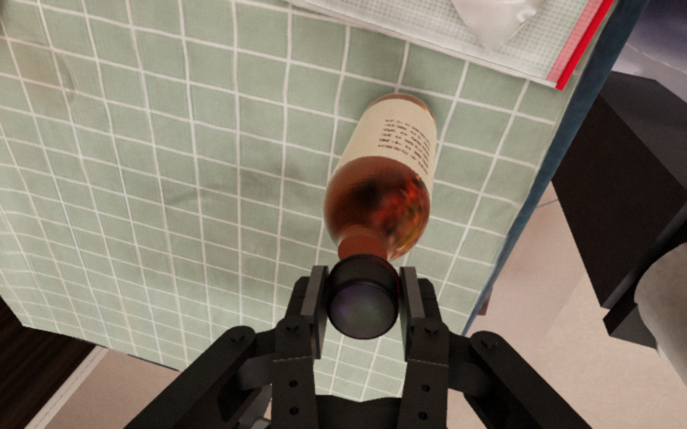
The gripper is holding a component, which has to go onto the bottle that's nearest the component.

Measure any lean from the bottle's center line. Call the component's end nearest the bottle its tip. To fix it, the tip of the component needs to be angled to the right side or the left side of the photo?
It needs to be angled to the right side.
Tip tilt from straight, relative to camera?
14° away from the camera.
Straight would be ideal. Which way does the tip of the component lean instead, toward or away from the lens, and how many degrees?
Away from the lens, 14°
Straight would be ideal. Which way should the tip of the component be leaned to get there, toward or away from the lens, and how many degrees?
Toward the lens, 14°
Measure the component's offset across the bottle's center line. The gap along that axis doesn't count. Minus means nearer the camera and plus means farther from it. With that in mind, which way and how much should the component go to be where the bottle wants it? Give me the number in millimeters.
+4.2 mm
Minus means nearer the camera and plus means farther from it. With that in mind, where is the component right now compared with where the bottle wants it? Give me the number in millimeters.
-4.2 mm
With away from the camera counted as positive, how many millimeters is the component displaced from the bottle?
-4.2 mm
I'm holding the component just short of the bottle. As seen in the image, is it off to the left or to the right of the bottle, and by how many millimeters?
To the right, 4.6 mm
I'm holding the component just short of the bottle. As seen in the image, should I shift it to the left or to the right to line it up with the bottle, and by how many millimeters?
To the left, 4.6 mm
